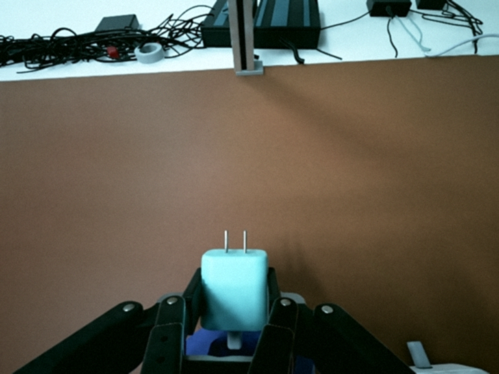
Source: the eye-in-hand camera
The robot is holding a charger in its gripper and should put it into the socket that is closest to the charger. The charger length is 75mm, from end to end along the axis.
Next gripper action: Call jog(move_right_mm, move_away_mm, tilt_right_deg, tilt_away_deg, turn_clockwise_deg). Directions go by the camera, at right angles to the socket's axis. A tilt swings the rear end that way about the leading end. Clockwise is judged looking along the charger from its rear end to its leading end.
jog(5.1, -1.9, -4, -3, 0)
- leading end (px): (234, 347)
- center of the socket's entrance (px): (242, 349)
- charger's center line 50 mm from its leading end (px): (235, 267)
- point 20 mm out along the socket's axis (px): (240, 317)
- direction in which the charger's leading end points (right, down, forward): [-0.01, 0.99, -0.11]
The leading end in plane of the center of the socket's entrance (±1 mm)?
yes
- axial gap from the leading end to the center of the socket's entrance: 0.5 mm
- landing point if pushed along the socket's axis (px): (234, 348)
